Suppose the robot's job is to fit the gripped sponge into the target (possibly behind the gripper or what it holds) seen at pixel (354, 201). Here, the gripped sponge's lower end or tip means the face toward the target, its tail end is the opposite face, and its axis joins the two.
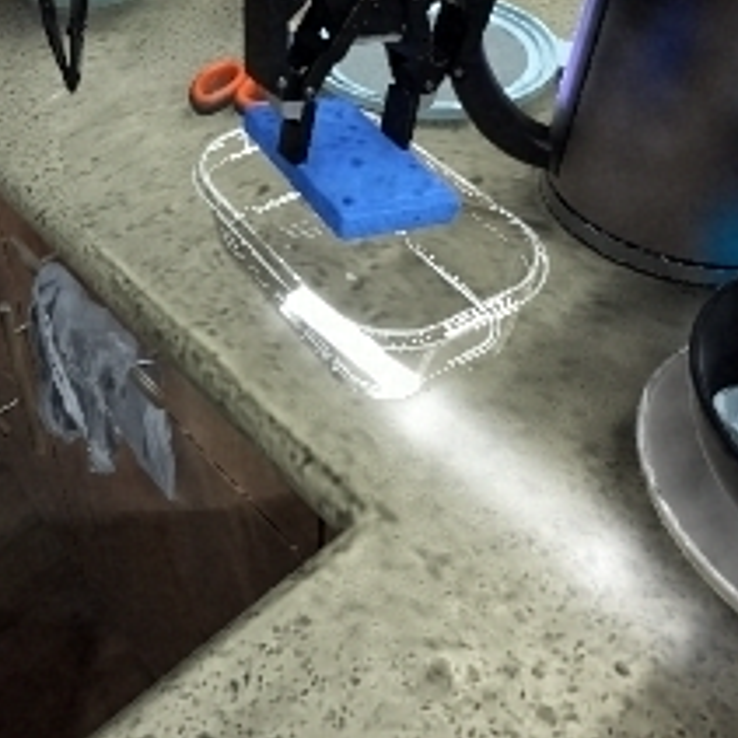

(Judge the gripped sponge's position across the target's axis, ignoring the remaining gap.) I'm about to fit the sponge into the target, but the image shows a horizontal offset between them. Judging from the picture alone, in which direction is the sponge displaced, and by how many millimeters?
Left, 8 mm.

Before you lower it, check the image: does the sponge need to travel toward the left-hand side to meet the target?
No

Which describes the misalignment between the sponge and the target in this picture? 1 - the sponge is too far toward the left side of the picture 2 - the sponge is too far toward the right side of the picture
1

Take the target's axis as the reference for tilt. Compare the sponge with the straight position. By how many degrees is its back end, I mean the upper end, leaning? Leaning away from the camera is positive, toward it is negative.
+6.2°

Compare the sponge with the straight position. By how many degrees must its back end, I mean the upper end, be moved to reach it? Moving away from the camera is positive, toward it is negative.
-6.2°

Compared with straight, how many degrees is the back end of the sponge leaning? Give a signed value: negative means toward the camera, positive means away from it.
+6.2°

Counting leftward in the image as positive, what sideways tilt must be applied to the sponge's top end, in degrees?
10.1°

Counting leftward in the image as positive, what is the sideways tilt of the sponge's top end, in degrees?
-10.1°

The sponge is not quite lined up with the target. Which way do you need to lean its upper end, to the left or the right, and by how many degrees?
To the left, 10.1°

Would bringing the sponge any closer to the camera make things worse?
No

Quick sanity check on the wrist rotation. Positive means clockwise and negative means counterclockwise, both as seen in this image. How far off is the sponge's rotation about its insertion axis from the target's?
5.1°

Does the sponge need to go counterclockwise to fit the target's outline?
Yes
